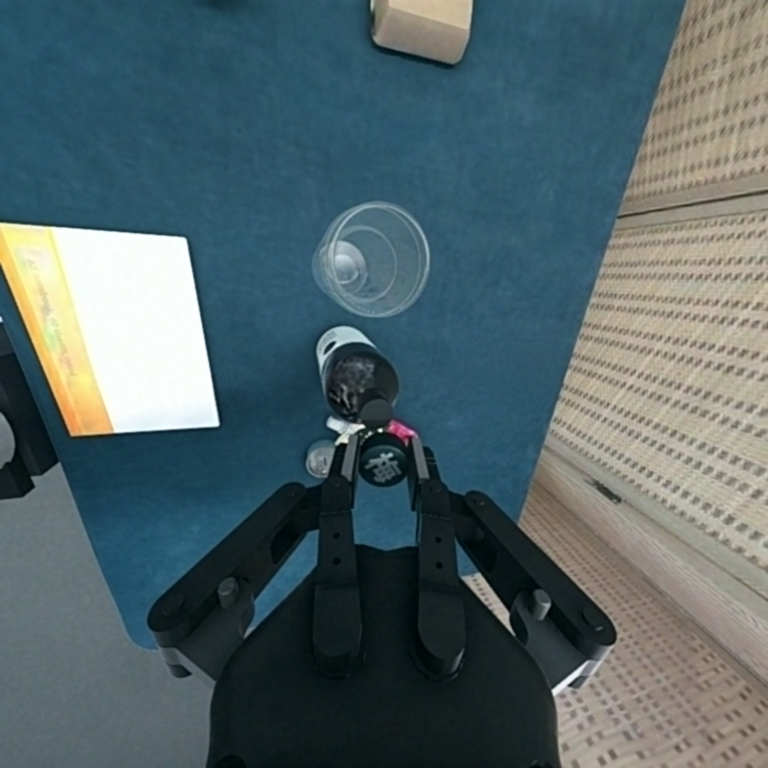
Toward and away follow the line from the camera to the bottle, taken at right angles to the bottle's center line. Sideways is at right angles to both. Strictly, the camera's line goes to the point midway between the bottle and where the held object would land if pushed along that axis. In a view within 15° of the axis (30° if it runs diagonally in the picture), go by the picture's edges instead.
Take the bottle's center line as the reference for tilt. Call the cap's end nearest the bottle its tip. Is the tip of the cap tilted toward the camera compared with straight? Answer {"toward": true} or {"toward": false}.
{"toward": false}
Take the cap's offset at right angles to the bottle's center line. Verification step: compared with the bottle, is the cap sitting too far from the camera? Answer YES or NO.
YES
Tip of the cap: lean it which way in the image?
Left
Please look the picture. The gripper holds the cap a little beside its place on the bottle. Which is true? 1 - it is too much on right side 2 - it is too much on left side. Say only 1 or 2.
2
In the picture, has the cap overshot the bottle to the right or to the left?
It has overshot to the left.
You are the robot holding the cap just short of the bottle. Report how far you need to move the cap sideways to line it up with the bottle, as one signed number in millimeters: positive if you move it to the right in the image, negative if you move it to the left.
+7 mm
